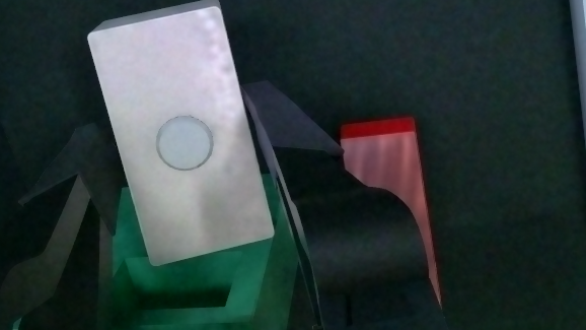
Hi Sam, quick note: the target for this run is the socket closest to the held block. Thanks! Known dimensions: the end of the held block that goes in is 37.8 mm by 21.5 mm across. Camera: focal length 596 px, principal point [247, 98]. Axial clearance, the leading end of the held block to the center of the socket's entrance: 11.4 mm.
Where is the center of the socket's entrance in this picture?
[170, 280]

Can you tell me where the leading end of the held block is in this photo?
[212, 236]

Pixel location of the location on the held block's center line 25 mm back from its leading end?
[194, 163]

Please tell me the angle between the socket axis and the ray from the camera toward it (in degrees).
56

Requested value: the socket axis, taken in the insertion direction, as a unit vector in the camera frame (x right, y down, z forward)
[0.21, 0.92, 0.34]

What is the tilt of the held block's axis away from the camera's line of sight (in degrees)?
62

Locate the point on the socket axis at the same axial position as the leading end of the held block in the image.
[161, 250]

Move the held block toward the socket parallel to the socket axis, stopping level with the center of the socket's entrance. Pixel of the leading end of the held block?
[220, 266]

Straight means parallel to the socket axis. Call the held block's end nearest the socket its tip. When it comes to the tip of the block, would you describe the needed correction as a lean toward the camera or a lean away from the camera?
Away

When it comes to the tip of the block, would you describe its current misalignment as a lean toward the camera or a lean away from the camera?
Toward

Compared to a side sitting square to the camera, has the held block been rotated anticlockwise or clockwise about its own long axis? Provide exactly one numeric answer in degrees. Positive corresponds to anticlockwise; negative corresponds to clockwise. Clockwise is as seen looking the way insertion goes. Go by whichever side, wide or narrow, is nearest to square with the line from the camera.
-6

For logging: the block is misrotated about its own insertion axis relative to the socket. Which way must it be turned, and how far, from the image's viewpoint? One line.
clockwise 16 degrees

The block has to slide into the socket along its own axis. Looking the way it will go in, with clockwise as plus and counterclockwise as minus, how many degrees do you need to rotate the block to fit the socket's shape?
+16°

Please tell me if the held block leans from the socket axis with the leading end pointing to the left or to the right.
Left

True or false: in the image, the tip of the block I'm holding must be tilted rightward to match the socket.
True
